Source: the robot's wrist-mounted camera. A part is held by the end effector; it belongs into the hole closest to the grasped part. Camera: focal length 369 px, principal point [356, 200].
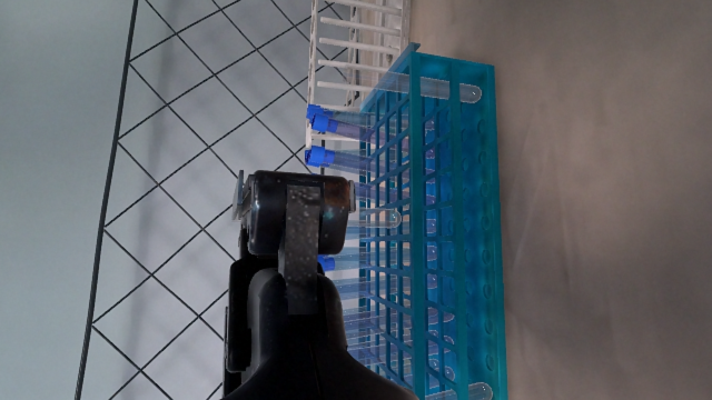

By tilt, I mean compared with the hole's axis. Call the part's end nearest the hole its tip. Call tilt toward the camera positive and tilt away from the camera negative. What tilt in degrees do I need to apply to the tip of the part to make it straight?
+3.2°

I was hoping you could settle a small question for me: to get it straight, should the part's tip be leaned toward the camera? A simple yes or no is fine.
Yes

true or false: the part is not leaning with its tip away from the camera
false

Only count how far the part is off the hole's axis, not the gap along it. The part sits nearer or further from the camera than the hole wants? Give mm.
Nearer, 3 mm.

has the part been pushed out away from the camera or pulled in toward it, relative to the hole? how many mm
pulled in toward the camera, 3 mm
